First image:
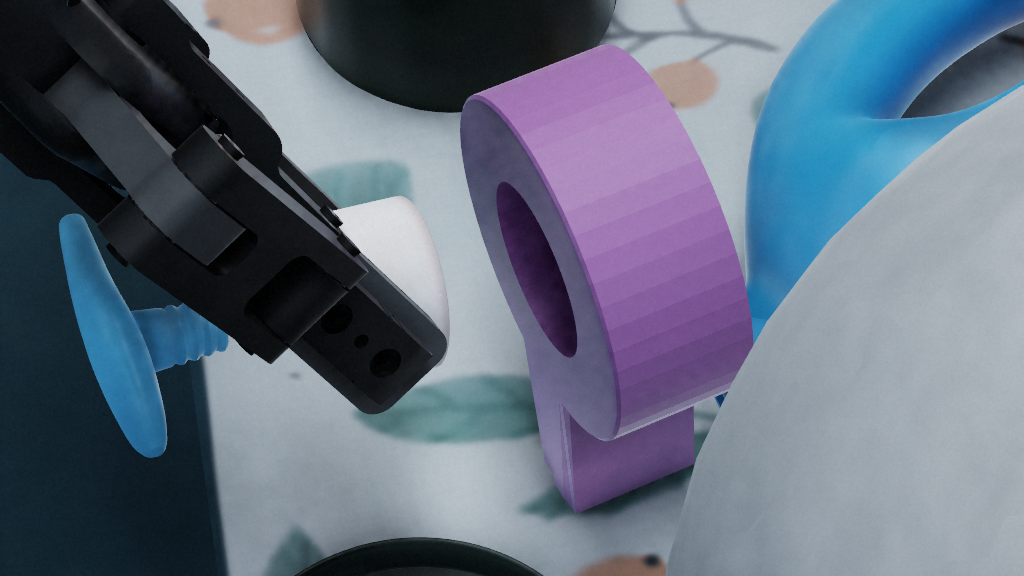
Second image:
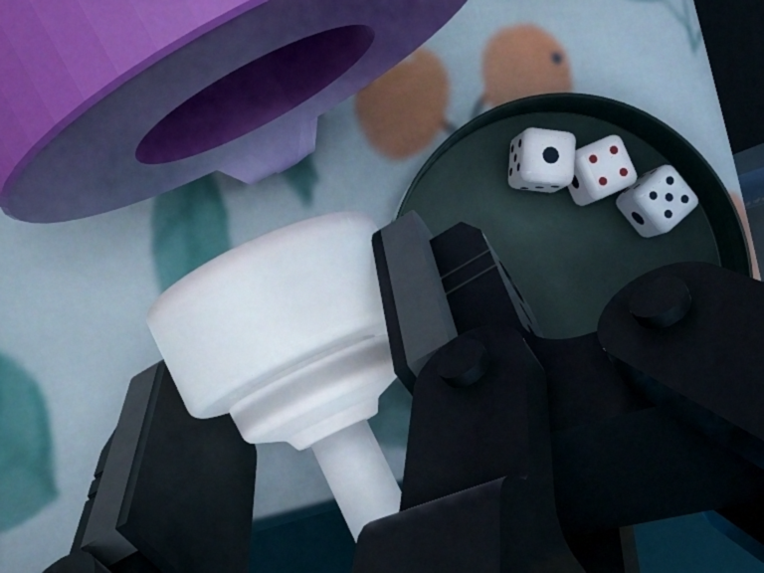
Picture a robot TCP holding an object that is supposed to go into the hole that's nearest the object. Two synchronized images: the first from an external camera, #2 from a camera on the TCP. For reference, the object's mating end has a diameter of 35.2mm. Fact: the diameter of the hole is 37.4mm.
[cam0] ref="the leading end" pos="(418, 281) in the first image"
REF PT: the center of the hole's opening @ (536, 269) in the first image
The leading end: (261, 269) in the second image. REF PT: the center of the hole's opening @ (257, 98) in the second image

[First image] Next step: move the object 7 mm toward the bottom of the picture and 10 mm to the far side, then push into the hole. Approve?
Not yet. That move goes the wrong way. Swing the object's back end 8.6° toward the bottom of the picture and 6.7° to the far side, pivoting on its leading end. Shift the object 7 mm toward the bottom of the picture and 10 mm to the near side. Then push it straight in.
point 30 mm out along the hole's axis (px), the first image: (398, 325)
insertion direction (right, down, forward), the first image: [0.90, -0.37, 0.22]
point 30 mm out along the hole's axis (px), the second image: (360, 286)
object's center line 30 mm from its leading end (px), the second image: (352, 460)
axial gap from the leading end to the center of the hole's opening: 21 mm
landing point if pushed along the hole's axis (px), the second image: (190, 140)
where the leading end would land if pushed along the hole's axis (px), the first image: (513, 243)
